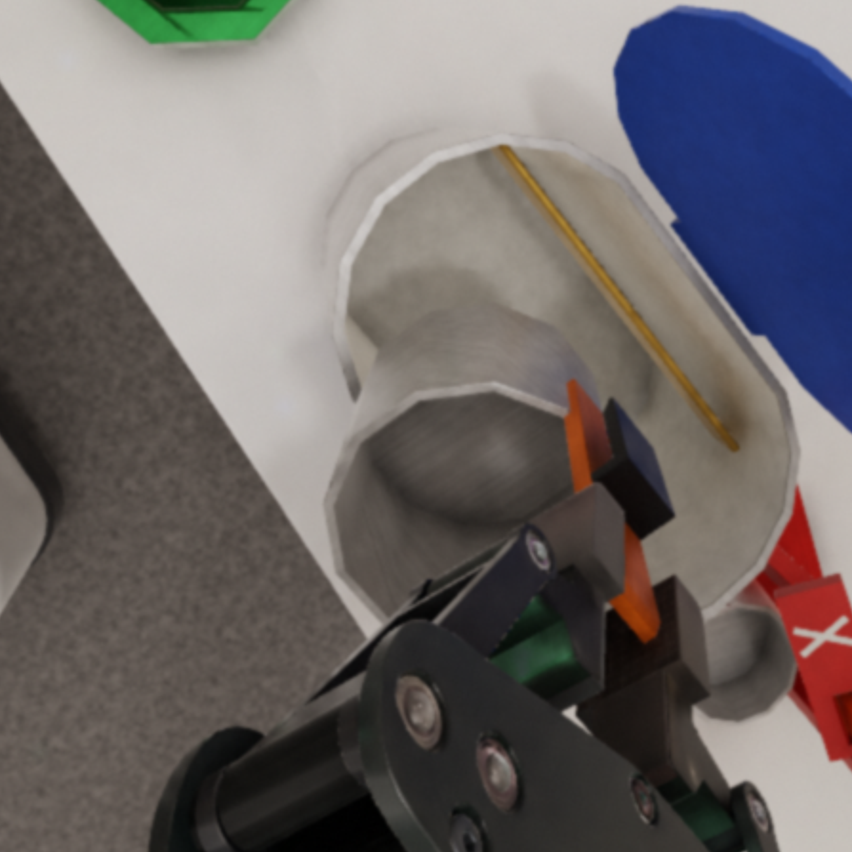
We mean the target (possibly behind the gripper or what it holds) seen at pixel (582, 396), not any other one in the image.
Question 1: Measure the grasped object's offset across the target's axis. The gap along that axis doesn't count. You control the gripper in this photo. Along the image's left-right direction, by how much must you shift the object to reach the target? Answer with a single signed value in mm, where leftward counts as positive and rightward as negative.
-30 mm
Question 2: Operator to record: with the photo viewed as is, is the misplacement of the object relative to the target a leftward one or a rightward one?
Leftward
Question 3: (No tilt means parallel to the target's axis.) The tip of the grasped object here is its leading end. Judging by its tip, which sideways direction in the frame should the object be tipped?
Left
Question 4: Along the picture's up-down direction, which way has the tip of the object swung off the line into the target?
Upward
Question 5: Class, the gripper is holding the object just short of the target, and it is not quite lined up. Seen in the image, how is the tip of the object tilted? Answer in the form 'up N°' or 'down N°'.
up 8°
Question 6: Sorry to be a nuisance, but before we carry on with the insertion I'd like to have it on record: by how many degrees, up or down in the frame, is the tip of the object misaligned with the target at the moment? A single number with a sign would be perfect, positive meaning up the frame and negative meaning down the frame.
+8°
